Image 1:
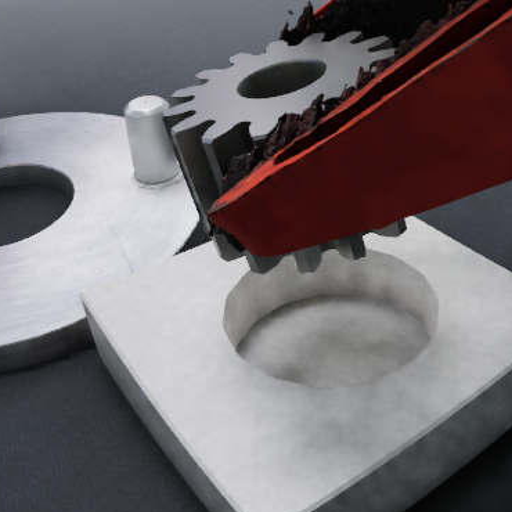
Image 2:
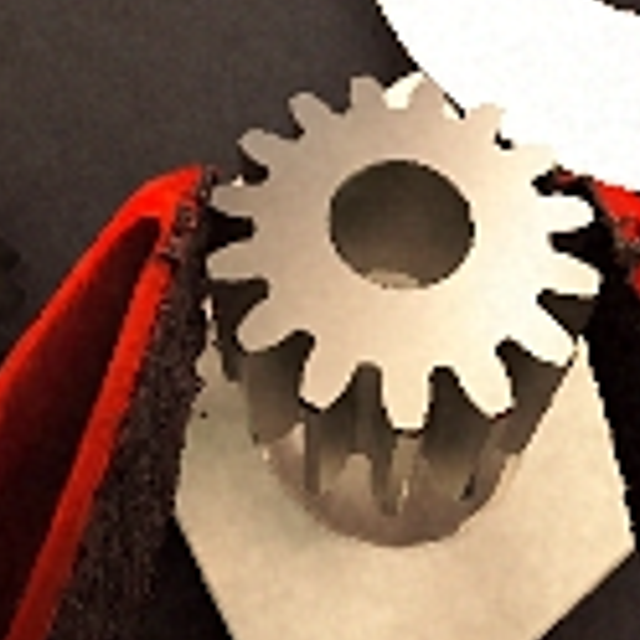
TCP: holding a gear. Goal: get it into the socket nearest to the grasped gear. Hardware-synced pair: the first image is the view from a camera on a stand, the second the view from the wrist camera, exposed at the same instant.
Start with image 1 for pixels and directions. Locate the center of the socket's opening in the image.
[330, 307]

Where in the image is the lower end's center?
[318, 202]

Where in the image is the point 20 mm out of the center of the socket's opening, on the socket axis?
[324, 229]

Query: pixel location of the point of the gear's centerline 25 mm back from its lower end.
[281, 79]

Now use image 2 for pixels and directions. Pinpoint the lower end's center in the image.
[386, 326]

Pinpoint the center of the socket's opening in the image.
[391, 375]

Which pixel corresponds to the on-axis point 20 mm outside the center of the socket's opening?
[400, 347]

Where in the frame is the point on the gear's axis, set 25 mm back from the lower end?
[400, 222]

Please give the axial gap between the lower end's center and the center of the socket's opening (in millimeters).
27.9 mm

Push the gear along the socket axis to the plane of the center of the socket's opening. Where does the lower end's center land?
[376, 369]

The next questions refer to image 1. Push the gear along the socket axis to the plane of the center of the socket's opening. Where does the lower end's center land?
[327, 315]

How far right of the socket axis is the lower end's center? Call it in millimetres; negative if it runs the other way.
-0.8

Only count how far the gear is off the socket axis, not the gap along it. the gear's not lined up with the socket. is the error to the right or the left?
to the left

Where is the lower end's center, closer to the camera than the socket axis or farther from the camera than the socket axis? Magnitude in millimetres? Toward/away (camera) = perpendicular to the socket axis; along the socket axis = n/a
Closer, 2.4 mm

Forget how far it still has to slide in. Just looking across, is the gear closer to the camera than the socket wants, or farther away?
closer

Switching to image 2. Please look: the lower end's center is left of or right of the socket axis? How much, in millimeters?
Left, 2.4 mm

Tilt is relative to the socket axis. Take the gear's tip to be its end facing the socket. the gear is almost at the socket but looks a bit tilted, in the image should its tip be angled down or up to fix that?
its tip should be angled up.

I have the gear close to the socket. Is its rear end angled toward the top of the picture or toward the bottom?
Top
